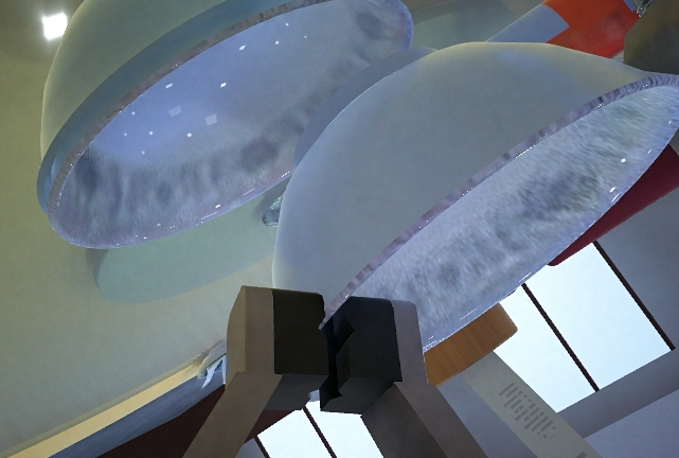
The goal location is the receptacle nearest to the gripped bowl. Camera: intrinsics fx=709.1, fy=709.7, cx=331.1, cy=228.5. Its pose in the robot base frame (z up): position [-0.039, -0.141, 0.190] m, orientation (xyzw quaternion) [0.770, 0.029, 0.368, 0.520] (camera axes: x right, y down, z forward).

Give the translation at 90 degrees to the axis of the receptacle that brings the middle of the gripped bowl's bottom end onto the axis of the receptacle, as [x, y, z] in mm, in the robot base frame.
[-15.5, -29.8, 0.0]
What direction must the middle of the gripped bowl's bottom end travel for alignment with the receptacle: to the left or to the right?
Left
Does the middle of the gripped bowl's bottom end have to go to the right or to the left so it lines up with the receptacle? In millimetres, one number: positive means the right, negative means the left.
-31.1
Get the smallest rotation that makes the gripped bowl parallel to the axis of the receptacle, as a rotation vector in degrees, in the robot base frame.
[10, 4, 0]
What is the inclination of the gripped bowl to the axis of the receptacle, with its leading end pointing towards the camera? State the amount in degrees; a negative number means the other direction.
-10
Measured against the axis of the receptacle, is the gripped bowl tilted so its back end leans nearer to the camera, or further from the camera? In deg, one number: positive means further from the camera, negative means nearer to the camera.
-10
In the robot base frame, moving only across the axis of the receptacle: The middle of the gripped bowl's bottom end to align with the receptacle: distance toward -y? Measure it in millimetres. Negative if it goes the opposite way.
29.8
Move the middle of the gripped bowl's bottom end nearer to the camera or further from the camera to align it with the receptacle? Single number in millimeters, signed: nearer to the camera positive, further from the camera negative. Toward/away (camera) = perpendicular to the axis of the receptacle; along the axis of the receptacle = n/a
-12.7
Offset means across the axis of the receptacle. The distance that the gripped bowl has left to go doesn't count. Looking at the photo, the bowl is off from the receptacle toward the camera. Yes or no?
Yes
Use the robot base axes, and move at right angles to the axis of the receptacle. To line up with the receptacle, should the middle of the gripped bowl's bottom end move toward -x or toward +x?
-x
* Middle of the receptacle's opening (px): [246, 137]
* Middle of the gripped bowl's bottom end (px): [373, 122]
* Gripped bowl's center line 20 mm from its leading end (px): [418, 178]
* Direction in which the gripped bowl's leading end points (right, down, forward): [-0.55, -0.76, 0.36]
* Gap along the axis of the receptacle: 20.9 mm
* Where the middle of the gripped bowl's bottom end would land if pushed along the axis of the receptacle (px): [330, 59]
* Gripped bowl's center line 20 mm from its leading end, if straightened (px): [416, 184]
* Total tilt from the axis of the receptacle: 11°
